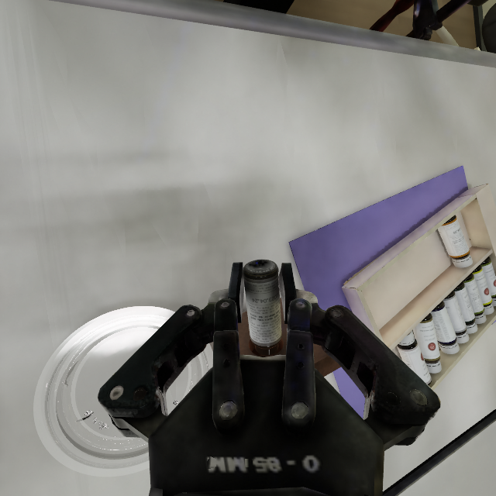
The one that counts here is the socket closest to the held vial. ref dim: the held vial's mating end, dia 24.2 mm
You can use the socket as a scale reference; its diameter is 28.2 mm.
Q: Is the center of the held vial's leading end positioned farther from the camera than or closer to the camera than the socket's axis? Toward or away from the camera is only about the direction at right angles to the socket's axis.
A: Closer

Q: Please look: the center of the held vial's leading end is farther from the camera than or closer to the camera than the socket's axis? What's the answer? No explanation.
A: Closer
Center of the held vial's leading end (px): x=266, y=346
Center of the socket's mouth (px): x=265, y=343
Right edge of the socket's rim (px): x=283, y=341
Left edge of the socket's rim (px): x=248, y=344
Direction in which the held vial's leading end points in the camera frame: [0.09, 0.92, 0.38]
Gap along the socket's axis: 0.0038 m
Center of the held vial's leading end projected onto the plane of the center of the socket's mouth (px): x=267, y=350
